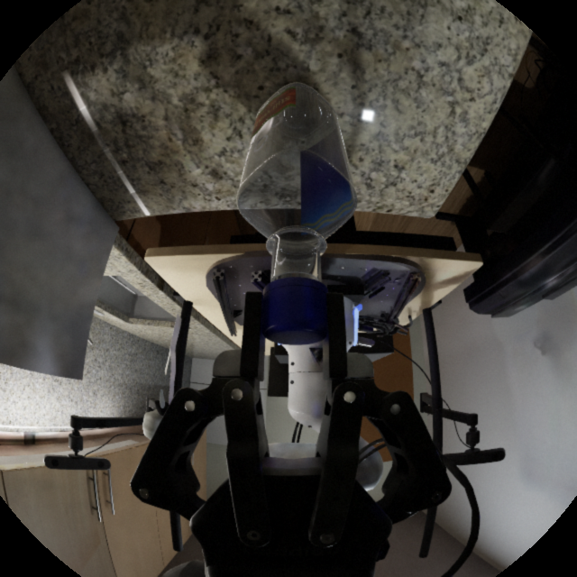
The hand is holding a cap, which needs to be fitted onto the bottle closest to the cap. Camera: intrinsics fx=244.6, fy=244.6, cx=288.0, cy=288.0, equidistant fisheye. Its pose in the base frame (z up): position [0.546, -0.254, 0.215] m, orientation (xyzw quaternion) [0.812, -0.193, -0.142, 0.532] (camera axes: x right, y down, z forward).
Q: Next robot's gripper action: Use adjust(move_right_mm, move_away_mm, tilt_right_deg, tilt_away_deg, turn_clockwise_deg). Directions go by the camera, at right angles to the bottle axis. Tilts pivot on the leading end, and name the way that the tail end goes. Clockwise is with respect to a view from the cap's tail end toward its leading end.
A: adjust(0.0, 3.4, -1, 4, 0)

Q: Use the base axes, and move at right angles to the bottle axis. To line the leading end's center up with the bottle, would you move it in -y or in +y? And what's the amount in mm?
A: 3.0 mm -y

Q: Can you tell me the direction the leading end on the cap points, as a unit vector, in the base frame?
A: [-0.04, -0.06, -1.00]

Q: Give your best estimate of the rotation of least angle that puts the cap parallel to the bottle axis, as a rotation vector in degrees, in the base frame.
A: [4, -2, 0]

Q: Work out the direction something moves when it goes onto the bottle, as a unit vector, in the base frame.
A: [0.00, 0.00, -1.00]

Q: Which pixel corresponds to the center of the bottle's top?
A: (296, 282)

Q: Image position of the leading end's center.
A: (295, 292)

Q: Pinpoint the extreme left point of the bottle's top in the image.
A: (270, 282)

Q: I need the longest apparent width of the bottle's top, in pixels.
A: 51

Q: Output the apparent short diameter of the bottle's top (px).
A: 21

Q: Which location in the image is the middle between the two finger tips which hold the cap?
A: (295, 300)

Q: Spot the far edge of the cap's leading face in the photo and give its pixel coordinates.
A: (295, 305)

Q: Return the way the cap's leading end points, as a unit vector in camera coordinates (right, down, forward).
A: [0.02, -0.89, 0.46]

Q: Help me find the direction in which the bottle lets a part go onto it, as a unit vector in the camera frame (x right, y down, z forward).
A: [0.03, -0.92, 0.39]

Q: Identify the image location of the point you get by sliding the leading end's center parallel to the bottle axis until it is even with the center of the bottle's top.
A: (296, 279)

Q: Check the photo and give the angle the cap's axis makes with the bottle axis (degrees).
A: 4
